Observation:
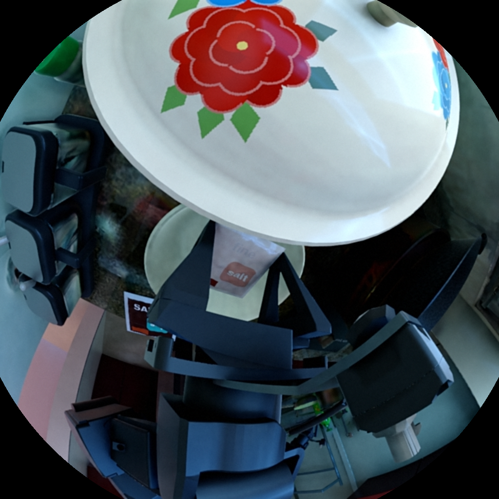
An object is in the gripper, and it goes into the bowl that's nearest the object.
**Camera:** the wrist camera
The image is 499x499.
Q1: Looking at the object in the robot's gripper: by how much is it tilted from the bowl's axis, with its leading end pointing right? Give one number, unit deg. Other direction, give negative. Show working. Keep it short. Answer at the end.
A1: Leading end at (231, 264)
10 mm back along its center line: (232, 272)
If it were straight, that would be at (232, 272)
The difference has a component of 0.5 px left
At about 1.23 px/mm, that's 0.5 / 1.23 = 0.4 mm
Its tail end leans asin(0.4 / 10) = 2° that way, so its leading end points right
Final answer: 2

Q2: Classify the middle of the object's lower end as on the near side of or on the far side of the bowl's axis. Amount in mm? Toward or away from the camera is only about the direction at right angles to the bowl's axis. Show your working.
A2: Leading end at (231, 264), bowl at (226, 275)
Gap along the axis ≈ 11.7 mm
Pushed straight in, it lands at (230, 257)
Its miss has a component of 17.9 px to the near side
Scale that way ≈ 0.86 px/mm
Offset = 17.9 / 0.86 = 20.8 mm
Final answer: Near side, 20.8 mm

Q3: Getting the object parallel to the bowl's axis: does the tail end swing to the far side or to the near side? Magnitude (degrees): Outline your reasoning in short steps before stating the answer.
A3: If it were straight, the object would be seen about 37° from end-on
It's seen about 41° from end-on
Its tail end leans 41 - 37 = 4° to the far side, so its leading end points to the near side
Final answer: Near side, 4 degrees

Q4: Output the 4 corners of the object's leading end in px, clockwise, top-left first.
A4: (216, 215), (285, 248), (242, 298), (181, 279)

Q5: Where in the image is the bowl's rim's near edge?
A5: (216, 197)

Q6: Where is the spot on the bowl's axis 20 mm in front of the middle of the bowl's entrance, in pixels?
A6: (228, 290)

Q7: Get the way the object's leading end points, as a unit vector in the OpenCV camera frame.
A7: [-0.14, -0.60, 0.79]

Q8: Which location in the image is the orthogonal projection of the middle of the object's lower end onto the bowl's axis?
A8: (227, 283)
